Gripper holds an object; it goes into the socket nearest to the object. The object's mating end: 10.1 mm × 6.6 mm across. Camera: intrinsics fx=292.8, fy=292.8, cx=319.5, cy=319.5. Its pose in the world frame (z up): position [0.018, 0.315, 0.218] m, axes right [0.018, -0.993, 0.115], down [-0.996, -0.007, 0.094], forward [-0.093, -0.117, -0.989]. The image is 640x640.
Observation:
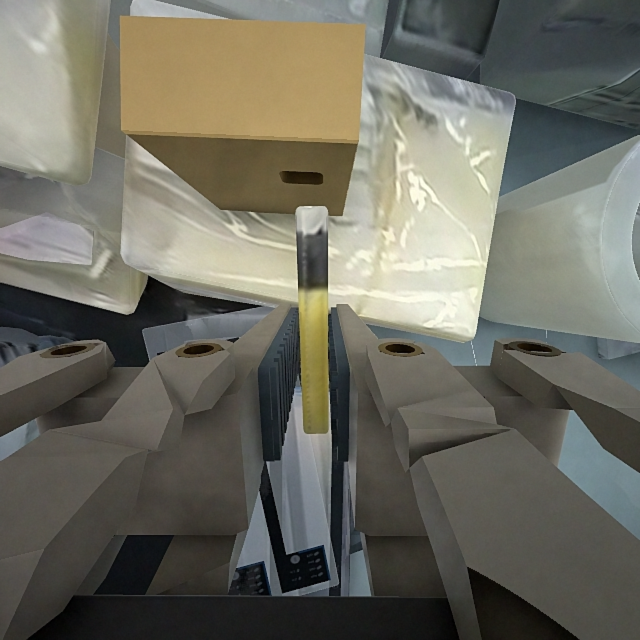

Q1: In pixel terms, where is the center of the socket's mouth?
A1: (301, 178)

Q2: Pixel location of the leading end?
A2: (311, 206)

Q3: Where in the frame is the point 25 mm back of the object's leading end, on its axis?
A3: (313, 286)

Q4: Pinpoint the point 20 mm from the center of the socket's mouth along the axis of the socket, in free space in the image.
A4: (299, 244)

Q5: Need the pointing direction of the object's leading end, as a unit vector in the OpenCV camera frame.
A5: [-0.01, -0.95, -0.32]

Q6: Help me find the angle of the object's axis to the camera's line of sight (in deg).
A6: 87

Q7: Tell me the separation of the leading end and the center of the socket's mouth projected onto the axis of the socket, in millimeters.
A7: 8.5

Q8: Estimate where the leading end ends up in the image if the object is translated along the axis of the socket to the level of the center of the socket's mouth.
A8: (313, 177)

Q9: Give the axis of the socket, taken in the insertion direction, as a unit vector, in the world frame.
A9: [1.00, -0.03, 0.00]

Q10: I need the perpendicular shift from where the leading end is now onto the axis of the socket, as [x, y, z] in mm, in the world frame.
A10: [0.1, 3.4, -1.1]

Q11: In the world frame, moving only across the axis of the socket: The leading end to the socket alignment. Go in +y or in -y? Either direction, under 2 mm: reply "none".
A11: +y

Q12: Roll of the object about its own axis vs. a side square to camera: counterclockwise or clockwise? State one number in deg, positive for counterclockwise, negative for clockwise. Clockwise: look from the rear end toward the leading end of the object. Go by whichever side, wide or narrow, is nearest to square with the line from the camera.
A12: 2

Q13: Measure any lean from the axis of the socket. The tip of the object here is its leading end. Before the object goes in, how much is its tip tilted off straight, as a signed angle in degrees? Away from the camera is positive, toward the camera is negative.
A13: -13°

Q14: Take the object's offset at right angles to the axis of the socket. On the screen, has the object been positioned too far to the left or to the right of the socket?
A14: It has been positioned too far to the right.

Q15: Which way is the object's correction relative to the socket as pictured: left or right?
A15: Left

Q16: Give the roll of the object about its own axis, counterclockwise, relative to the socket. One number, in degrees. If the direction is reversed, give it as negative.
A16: -1
